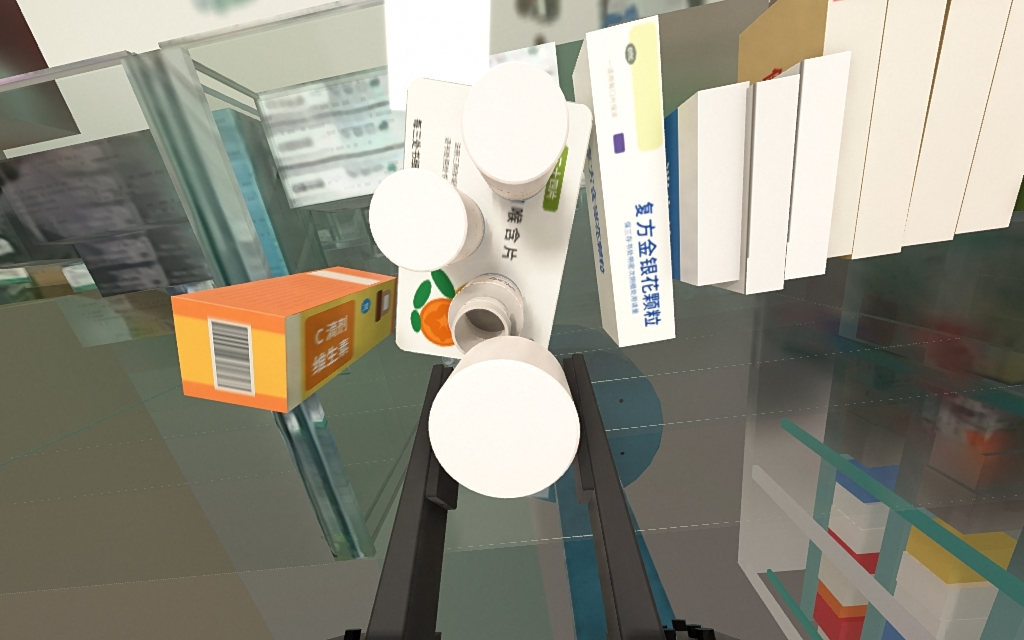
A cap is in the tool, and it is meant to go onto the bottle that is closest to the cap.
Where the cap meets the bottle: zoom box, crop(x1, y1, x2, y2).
crop(360, 260, 620, 520)
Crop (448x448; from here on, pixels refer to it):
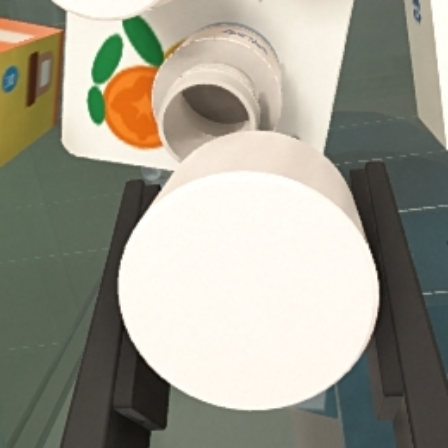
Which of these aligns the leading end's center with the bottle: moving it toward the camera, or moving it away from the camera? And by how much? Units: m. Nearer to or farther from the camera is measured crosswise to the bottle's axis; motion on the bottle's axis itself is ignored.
Toward, 0.0058 m
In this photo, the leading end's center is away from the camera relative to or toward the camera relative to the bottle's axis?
Away
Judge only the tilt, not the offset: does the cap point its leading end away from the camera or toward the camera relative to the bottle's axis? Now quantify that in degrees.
Away, 5 deg
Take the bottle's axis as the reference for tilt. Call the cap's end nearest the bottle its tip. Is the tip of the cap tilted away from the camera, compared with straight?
Yes
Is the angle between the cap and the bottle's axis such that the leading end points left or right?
Right
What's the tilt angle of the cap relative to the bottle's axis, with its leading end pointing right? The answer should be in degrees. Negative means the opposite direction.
3
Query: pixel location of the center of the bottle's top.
(206, 126)
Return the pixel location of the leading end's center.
(257, 226)
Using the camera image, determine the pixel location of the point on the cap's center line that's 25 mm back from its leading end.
(247, 294)
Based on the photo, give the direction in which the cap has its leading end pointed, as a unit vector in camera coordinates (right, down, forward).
[0.05, -0.19, 0.98]
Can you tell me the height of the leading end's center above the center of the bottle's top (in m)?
0.0356 m
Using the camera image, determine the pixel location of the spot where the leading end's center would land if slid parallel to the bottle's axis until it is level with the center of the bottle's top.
(262, 160)
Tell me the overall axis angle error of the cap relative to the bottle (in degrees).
5 deg
